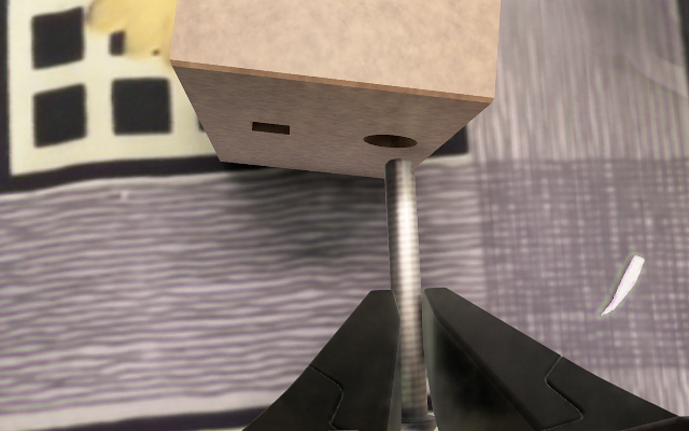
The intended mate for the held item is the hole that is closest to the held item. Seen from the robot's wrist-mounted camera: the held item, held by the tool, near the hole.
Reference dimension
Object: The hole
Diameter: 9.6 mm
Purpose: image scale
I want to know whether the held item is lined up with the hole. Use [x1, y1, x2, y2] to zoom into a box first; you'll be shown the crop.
[240, 50, 500, 310]
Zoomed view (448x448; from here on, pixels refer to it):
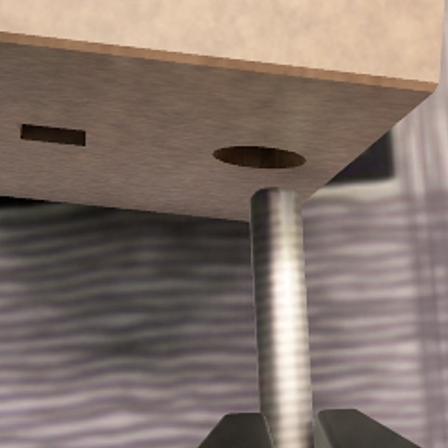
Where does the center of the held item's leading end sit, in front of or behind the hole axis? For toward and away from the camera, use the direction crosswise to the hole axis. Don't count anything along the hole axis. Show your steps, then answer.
Leading end at [274, 191], hole at [259, 157]
Gap along the axis ≈ 2.4 mm
Pushed straight in, it lands at [276, 169]
Its miss has a component of 10.8 px away from the viewer
Scale that way ≈ 2.15 px/mm
Offset = 10.8 / 2.15 = 5.0 mm
So: Behind
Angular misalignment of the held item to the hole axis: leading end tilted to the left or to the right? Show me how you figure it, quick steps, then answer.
Leading end at [274, 191]
20 mm back along its center line: [284, 377]
If it were straight, that would be at [259, 377]
The difference has a component of 24.7 px to the right
At about 9.59 px/mm, that's 24.7 / 9.59 = 2.6 mm
Its tail end leans asin(2.6 / 20) = 7° that way, so its leading end points to the left
So: Left
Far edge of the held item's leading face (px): [273, 197]
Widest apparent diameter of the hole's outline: 95 px
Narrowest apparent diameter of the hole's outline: 22 px
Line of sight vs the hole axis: 77°
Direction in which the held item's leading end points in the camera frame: [-0.04, -0.99, 0.14]
